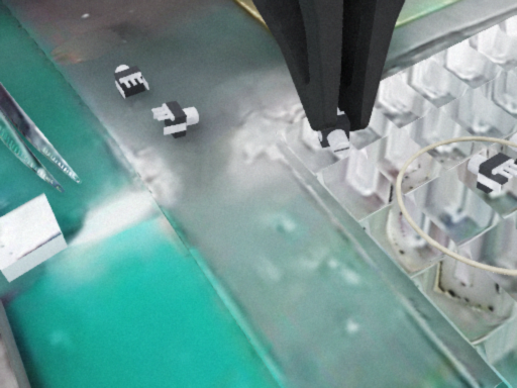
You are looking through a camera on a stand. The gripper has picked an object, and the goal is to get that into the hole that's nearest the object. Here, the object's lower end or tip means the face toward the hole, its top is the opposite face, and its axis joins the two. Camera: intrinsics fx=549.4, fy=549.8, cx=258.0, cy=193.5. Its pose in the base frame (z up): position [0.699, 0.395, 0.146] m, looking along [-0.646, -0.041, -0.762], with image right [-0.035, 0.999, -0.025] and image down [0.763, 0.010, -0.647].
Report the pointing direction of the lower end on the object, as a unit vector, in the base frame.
[-0.10, 0.06, -0.99]

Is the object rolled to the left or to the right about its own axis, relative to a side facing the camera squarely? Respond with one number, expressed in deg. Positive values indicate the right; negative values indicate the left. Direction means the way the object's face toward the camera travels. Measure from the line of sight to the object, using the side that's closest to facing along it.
20

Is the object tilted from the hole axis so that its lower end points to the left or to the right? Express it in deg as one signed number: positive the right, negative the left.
3

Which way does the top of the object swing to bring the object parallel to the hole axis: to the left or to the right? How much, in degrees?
3° right

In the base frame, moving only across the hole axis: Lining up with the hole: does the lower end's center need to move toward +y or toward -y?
-y

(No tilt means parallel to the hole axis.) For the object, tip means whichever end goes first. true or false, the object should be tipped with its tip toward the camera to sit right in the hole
true

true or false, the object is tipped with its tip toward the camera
false

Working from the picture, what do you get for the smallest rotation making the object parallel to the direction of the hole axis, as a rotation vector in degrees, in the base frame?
[-3, -6, 0]
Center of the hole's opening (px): (316, 142)
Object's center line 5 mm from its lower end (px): (333, 130)
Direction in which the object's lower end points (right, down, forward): [0.08, 0.57, 0.82]
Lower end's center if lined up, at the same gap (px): (316, 138)
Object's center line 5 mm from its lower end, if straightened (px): (334, 129)
